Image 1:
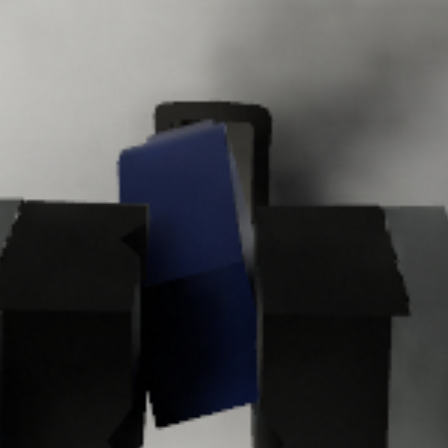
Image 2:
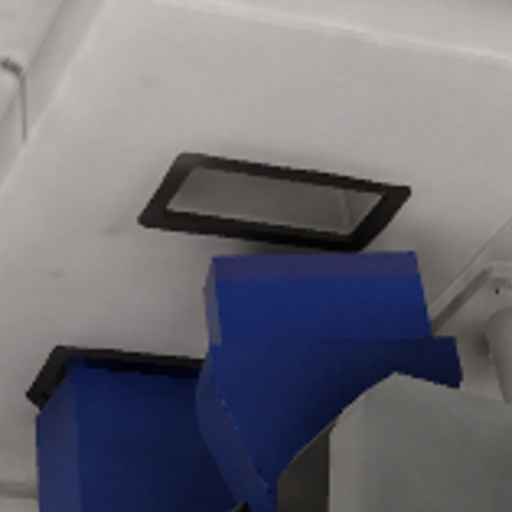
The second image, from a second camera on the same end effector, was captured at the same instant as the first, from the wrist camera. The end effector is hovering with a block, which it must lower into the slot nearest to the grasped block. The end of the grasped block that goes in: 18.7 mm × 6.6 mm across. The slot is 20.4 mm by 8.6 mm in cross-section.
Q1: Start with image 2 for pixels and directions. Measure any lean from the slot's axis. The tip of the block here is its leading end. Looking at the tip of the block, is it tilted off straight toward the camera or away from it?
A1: Toward
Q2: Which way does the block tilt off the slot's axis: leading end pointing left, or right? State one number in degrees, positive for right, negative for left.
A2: 1.4
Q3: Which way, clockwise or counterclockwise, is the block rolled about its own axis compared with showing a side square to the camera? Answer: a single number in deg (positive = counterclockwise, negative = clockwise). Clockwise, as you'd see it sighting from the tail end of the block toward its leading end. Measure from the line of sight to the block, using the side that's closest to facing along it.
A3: -14.6
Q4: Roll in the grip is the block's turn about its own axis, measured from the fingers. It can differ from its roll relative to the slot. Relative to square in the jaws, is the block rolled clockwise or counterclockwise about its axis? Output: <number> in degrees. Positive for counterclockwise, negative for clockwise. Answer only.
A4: 15.7
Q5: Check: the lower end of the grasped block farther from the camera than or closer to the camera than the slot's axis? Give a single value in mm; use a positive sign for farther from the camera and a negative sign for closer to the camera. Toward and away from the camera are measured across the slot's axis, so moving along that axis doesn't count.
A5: 1.0
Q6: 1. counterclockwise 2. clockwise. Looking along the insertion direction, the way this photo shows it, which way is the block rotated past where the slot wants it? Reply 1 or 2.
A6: 1
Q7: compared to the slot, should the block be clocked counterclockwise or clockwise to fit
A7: clockwise
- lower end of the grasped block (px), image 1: (204, 222)
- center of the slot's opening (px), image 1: (210, 222)
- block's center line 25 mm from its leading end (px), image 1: (200, 332)
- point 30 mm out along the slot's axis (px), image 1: (182, 354)
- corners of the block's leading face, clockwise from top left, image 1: (147, 136), (213, 118), (262, 310), (195, 328)
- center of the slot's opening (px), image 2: (276, 206)
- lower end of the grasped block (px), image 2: (308, 271)
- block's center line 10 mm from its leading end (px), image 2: (324, 375)
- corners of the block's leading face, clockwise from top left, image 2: (212, 256), (415, 251), (399, 285), (202, 290)
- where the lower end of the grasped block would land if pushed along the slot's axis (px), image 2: (297, 208)
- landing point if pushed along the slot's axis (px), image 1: (209, 201)
